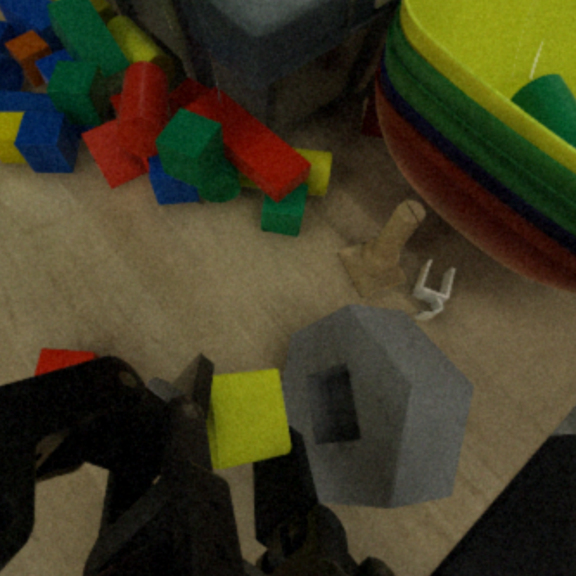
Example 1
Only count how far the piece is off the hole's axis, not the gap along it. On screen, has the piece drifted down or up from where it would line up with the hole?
Down
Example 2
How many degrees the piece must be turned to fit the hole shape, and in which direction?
4° counterclockwise
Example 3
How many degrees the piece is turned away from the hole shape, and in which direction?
4° clockwise
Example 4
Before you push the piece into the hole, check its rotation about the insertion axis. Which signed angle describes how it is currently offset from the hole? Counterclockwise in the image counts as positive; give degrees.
-4°
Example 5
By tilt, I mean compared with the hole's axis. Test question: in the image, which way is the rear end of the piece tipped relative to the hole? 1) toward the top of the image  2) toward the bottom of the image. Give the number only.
2
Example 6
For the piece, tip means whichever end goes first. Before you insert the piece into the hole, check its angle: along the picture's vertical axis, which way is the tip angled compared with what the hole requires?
Up
